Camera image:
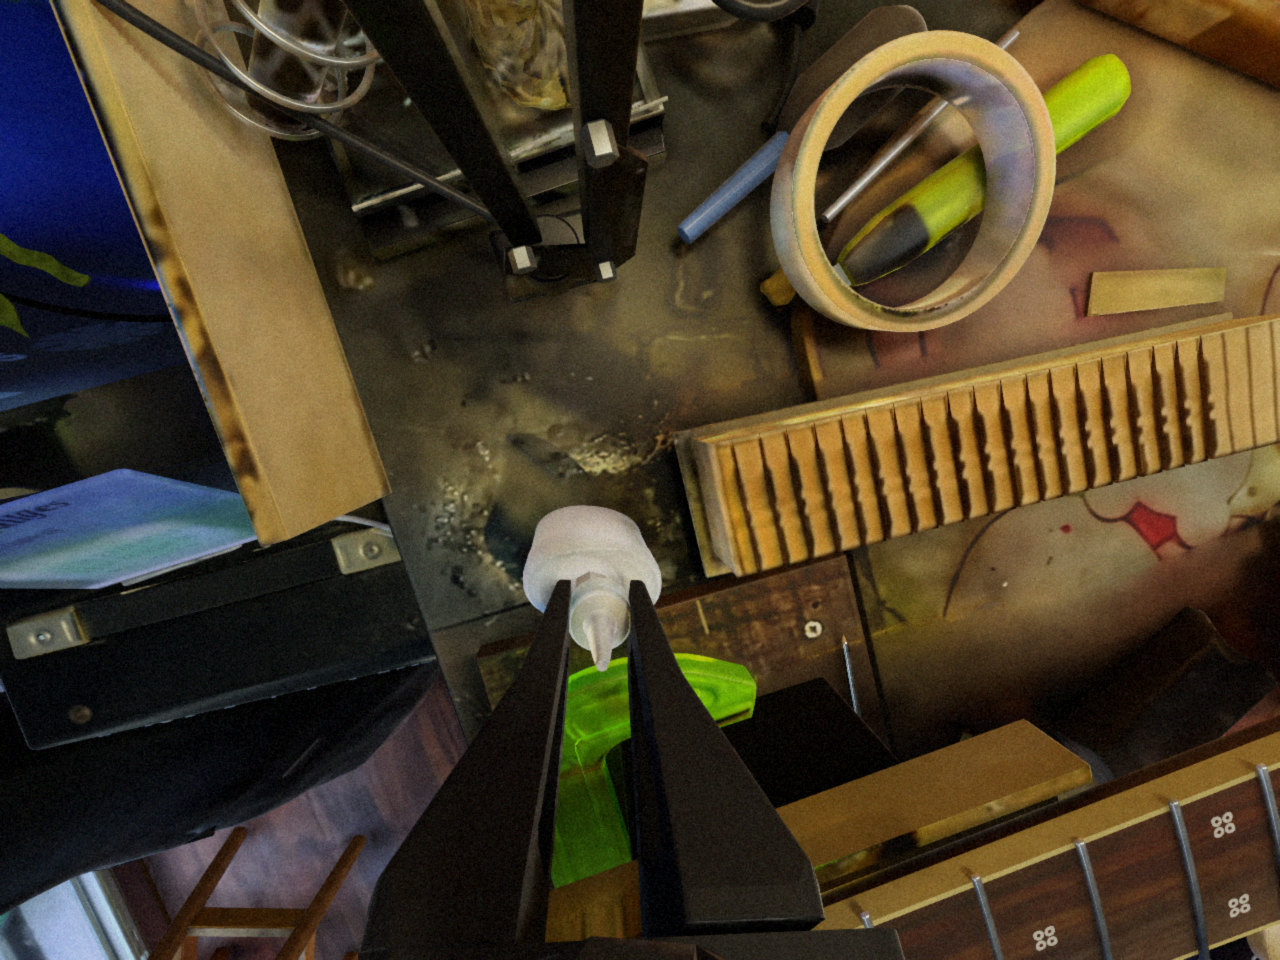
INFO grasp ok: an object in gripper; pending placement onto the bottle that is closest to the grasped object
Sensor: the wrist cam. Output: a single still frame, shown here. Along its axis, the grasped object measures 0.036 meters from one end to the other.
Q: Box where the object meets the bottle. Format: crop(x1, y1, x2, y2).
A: crop(500, 540, 680, 720)
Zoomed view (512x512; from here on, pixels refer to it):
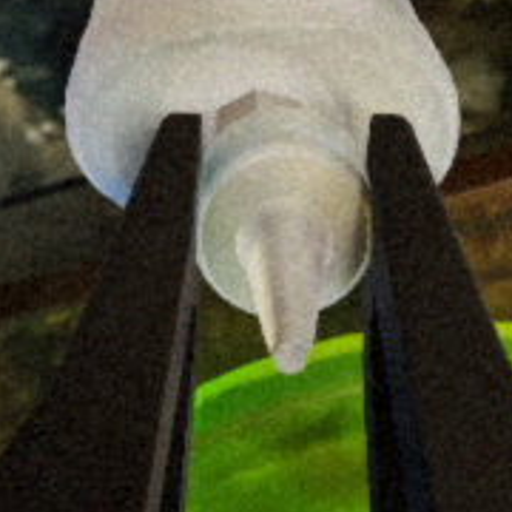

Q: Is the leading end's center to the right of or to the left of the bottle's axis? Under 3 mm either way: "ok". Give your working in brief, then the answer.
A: Leading end at x=282, y=191, bottle at x=262, y=168
Gap along the axis ≈ 15.1 mm
Pushed straight on, it lands at x=278, y=140
Its miss has a component of 17.5 px right
Scale that way ≈ 9.73 px/mm
Offset = 17.5 / 9.73 = 1.8 mm
Answer: ok

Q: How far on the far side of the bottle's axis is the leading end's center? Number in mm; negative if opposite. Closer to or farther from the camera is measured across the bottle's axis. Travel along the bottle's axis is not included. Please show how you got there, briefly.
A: Leading end at x=282, y=191, bottle at x=262, y=168
Gap along the axis ≈ 15.1 mm
Pushed straight on, it lands at x=278, y=140
Its miss has a component of 27.3 px to the near side
Scale that way ≈ 9.35 px/mm
Offset = 27.3 / 9.35 = 2.9 mm
Answer: -2.9

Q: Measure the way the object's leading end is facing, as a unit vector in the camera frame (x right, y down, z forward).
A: [-0.09, -0.12, 0.99]

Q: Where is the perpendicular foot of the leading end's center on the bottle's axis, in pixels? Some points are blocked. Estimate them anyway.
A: x=265, y=223
